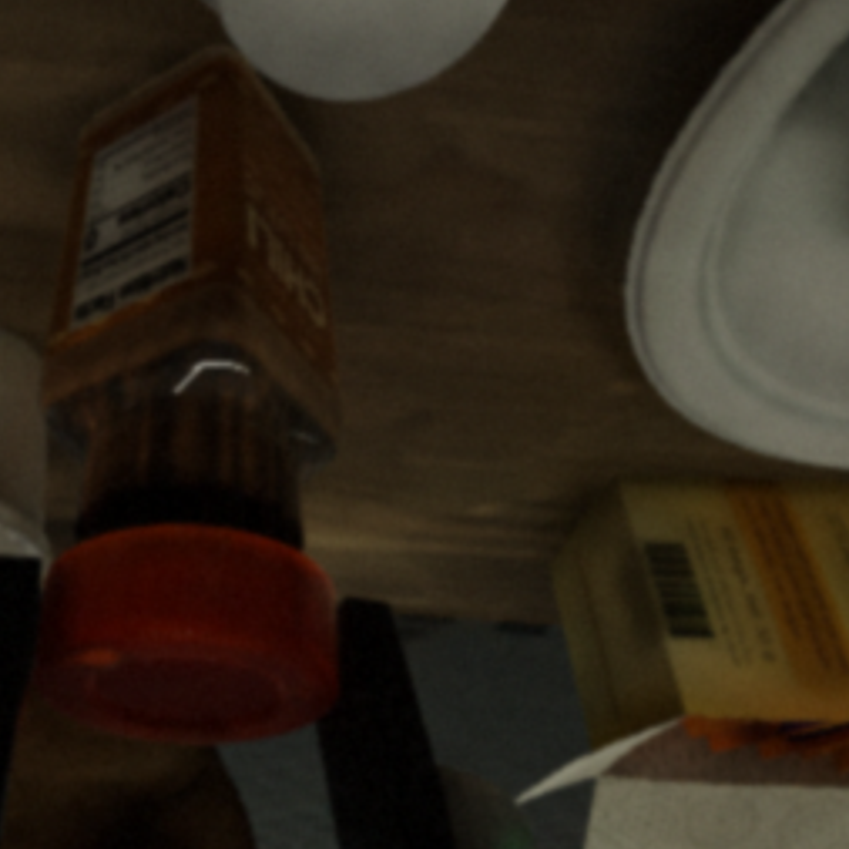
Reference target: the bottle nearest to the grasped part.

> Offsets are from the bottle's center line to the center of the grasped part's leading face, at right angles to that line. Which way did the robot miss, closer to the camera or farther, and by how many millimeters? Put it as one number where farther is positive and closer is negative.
-1.7 mm
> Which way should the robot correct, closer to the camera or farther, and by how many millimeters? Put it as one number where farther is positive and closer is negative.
+1.7 mm
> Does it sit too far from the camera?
No.
